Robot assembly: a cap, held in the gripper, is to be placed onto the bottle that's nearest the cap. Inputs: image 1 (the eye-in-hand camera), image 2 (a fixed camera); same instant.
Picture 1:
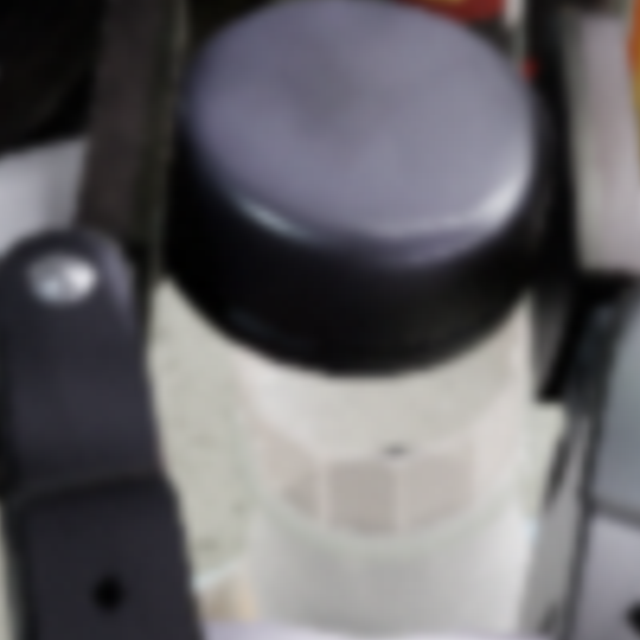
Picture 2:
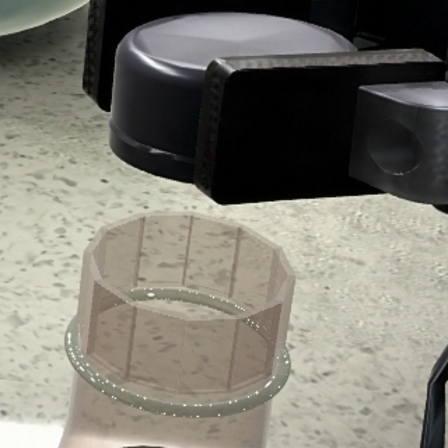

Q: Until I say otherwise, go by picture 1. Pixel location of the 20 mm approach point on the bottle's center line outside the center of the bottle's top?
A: [379, 227]

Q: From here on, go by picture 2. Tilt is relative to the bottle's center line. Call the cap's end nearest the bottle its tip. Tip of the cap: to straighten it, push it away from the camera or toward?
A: Away

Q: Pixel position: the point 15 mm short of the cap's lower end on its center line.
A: [238, 58]

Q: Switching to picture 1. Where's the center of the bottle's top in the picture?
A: [382, 339]

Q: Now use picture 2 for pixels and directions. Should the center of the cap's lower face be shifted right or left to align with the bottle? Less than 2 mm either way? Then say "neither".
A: Left

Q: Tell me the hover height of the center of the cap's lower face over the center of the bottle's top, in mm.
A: 24 mm

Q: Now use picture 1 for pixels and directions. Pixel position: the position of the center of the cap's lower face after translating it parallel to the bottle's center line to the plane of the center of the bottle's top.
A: [353, 364]

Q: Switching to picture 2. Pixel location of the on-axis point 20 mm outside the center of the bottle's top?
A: [203, 159]

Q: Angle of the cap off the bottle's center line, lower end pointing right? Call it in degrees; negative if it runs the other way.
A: 5

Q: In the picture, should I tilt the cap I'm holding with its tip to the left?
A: Yes

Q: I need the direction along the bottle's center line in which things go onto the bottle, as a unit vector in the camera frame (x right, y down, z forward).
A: [-0.09, 0.89, 0.44]

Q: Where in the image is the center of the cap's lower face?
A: [234, 146]

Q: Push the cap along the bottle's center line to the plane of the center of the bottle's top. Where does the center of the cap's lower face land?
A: [217, 272]

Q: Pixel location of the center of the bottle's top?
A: [189, 263]

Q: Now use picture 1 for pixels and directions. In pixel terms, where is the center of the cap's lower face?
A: [347, 228]

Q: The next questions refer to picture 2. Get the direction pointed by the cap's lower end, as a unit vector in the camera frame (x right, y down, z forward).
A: [-0.02, 0.95, 0.31]

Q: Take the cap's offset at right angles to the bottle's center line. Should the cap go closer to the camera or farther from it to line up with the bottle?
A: Farther

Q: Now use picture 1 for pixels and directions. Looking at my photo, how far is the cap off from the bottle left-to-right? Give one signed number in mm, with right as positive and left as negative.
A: -4 mm

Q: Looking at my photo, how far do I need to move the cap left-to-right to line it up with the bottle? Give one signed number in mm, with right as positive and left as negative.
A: +4 mm
